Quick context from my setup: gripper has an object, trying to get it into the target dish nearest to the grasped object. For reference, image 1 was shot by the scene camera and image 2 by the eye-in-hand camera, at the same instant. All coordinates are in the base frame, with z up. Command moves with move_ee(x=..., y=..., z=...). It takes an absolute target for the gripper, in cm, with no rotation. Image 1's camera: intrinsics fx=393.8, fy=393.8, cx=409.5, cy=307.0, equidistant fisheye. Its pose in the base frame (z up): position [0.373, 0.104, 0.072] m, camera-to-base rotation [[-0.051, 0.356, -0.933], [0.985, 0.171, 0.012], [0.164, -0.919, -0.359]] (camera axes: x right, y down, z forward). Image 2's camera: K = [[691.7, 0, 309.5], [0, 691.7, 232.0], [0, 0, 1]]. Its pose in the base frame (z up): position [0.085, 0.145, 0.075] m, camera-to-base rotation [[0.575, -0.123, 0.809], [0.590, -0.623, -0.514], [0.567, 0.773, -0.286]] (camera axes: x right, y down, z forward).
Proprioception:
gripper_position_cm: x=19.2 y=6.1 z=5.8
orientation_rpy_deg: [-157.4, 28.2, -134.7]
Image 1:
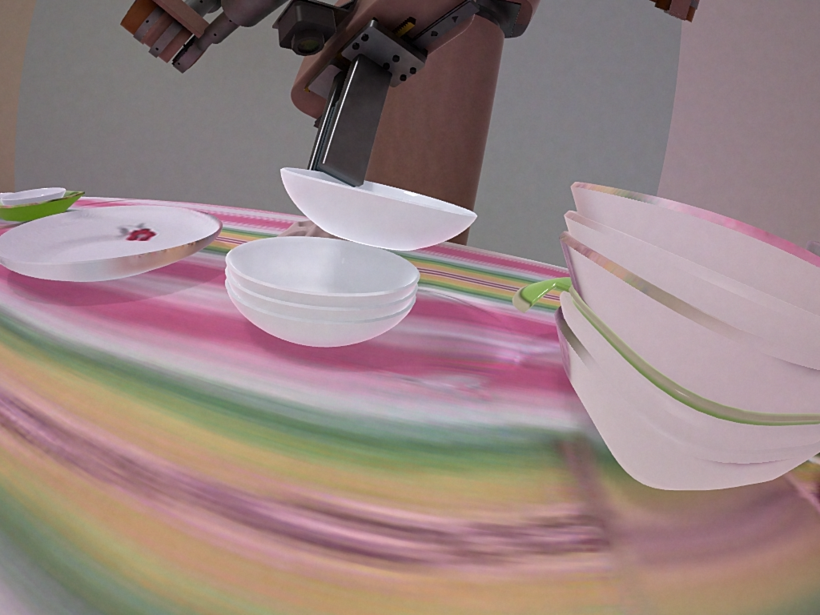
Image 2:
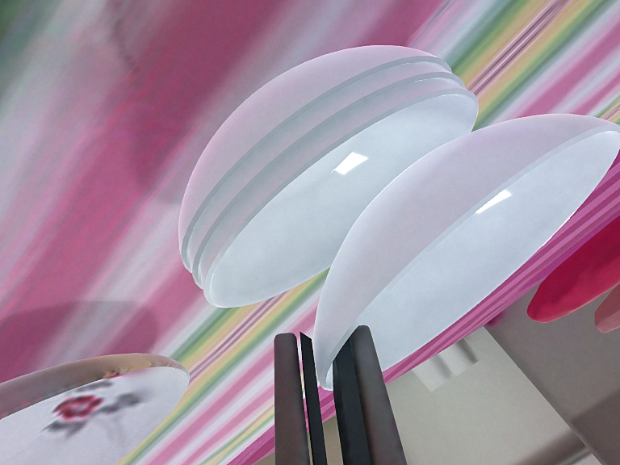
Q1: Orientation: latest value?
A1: [-157.4, 28.2, -134.7]
